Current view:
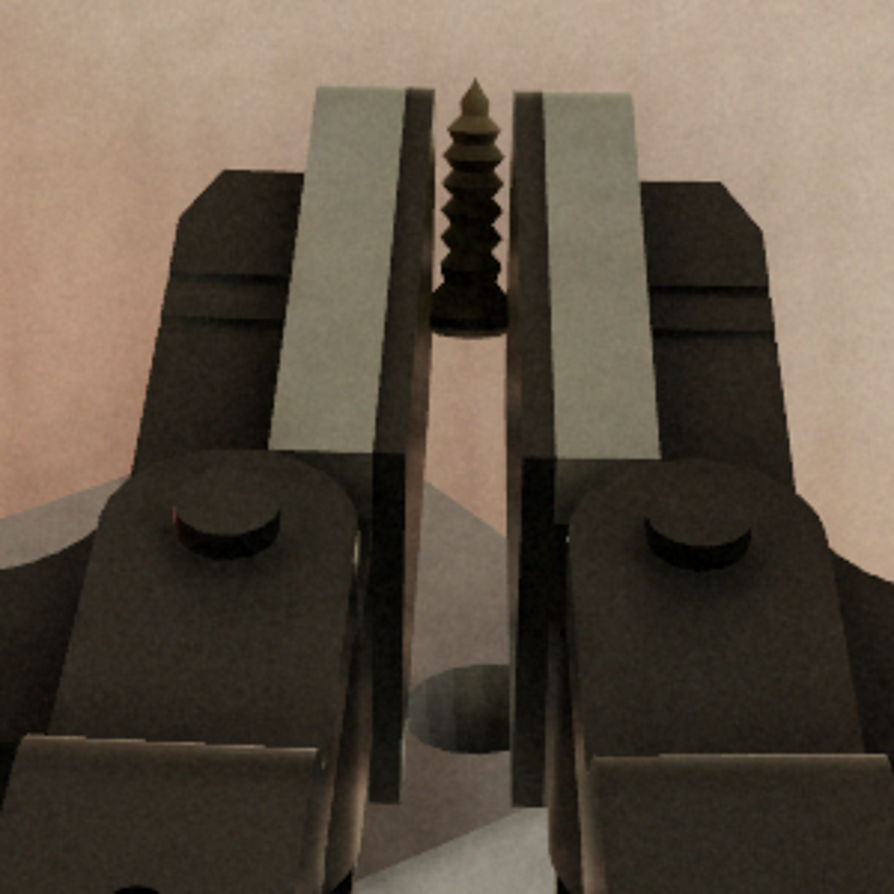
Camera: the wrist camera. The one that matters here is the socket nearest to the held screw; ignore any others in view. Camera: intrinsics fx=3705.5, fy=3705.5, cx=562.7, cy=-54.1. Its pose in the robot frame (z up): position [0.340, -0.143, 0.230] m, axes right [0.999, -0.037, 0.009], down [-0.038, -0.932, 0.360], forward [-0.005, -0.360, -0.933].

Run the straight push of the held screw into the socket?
No. Tilt the held screw's back end 4° left and 15° toward the camera, pivoting on its leading end. Move the held screw 2.0 mm toward the camera. Then slide it straight in.
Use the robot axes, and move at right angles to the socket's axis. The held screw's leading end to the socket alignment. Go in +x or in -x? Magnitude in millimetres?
-x, 0.3 mm
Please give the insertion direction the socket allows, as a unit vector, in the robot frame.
[0.00, -1.00, 0.00]
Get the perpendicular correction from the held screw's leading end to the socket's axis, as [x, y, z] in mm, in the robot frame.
[-0.3, 0.0, 2.0]
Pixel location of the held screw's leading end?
[468, 332]
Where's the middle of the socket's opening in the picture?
[482, 708]
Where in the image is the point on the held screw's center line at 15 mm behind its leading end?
[475, 77]
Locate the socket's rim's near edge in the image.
[484, 754]
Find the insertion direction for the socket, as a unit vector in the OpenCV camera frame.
[0.04, 0.93, 0.36]
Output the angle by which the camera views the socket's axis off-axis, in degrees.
57°
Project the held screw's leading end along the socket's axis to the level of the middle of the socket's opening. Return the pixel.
[487, 689]
